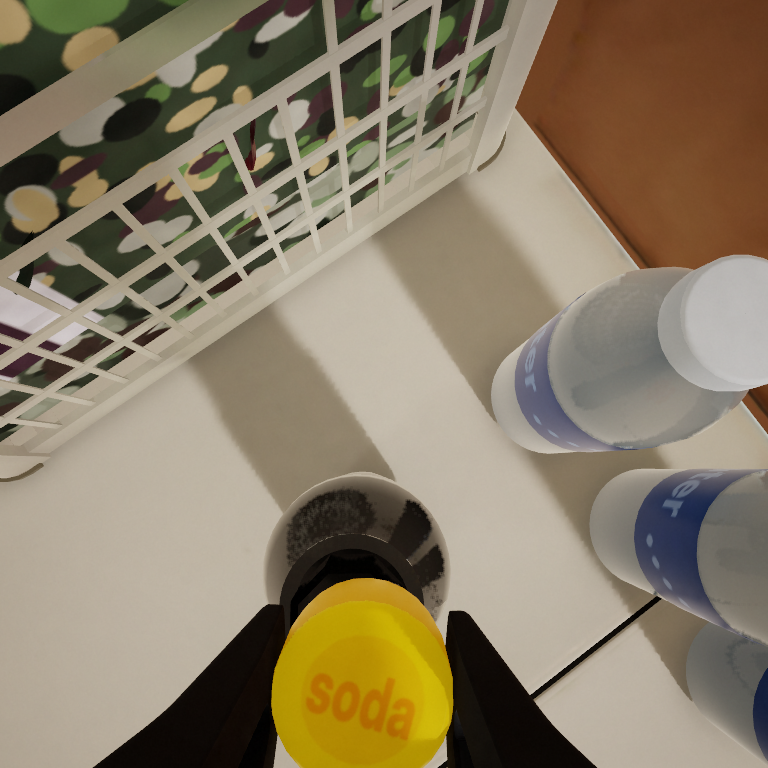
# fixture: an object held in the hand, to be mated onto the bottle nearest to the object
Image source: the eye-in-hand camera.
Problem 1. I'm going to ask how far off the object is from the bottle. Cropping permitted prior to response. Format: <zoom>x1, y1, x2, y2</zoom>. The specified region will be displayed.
<zoom>200, 478, 490, 768</zoom>
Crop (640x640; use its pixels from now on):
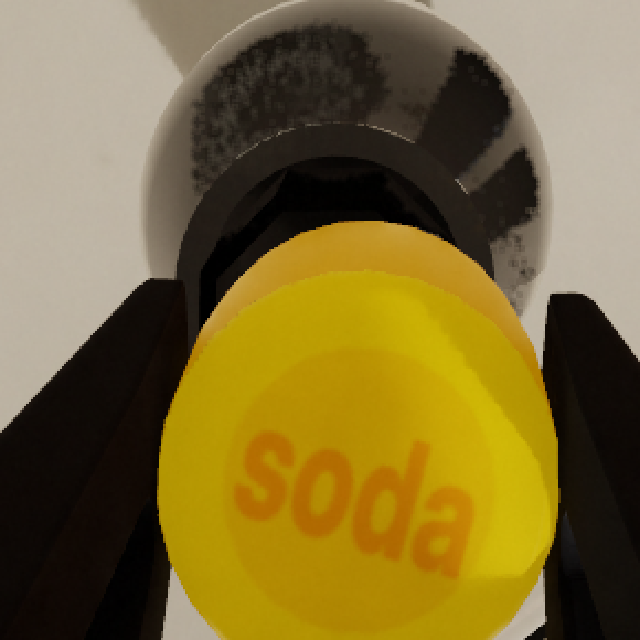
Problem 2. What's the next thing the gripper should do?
Move the object 3.0 mm to the left and 4.7 mm toward the top of the picture. Then slide it straight on.
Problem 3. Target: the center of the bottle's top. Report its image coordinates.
(329, 327)
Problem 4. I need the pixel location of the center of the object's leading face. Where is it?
(365, 395)
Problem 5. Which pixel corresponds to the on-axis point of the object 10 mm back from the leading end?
(361, 439)
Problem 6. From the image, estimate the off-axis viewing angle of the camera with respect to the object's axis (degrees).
17.2
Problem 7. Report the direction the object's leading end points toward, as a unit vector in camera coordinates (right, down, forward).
[-0.01, 0.11, 0.99]
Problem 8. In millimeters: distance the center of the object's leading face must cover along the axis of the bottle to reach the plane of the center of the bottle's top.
Can't tell exactly from nearly end-on: roughly 0 to 5 mm. A look from the side would help.
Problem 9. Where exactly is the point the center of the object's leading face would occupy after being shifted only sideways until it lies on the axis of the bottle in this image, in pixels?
(328, 335)
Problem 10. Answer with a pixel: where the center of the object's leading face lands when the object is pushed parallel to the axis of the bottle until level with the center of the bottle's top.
(365, 386)
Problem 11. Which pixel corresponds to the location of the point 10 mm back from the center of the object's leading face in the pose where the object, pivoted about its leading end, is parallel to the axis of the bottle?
(363, 437)
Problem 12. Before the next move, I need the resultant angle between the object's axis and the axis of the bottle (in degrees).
1.2
